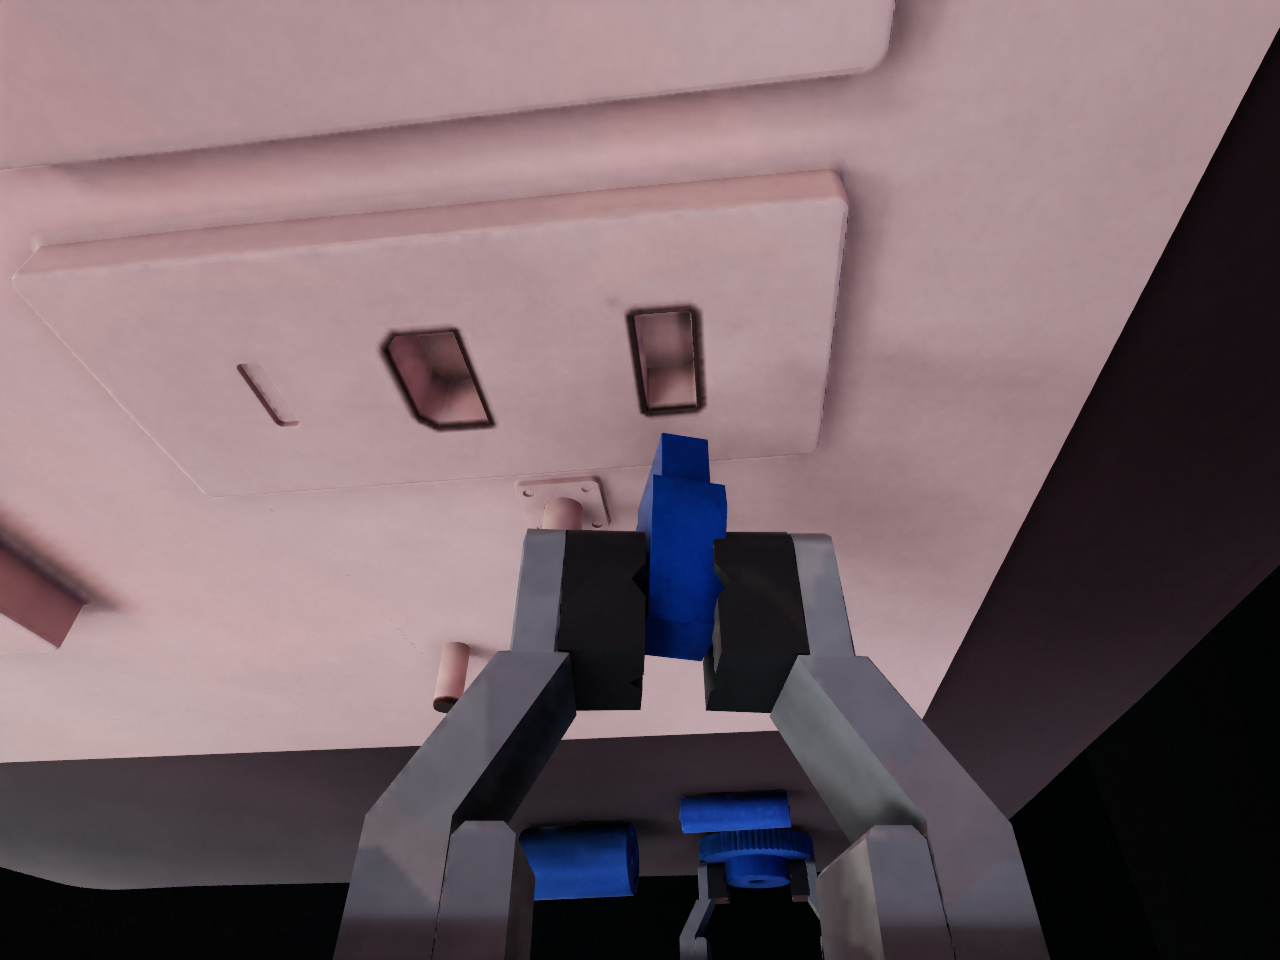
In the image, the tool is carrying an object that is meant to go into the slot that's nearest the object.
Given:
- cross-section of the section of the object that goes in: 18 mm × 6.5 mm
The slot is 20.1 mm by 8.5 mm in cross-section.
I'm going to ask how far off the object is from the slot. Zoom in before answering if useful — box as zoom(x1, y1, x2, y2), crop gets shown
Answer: zoom(460, 260, 930, 730)
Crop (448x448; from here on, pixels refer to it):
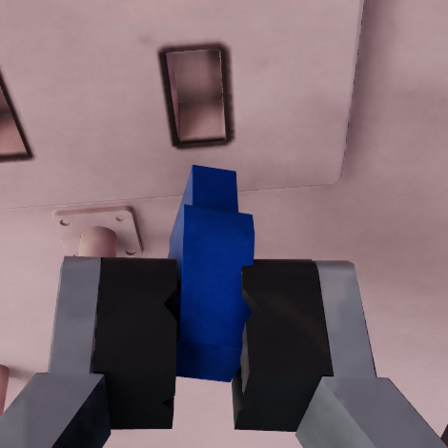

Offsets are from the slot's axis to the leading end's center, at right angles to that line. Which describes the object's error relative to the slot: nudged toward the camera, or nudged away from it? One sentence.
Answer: It's nudged away from the camera.

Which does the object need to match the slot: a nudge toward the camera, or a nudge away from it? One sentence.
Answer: It needs a nudge toward the camera.

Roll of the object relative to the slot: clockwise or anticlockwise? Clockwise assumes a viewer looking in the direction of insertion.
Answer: Clockwise

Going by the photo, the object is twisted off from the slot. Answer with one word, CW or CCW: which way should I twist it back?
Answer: CCW

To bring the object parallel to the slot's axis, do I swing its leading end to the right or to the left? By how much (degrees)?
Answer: 1 deg left

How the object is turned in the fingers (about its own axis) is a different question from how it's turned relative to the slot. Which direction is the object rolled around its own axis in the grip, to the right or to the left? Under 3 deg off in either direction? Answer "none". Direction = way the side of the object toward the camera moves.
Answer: Right
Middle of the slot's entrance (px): (197, 100)
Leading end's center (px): (200, 207)
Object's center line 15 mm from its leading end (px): (202, 292)
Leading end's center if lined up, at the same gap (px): (201, 193)
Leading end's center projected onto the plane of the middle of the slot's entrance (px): (197, 113)
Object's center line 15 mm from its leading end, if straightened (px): (204, 292)
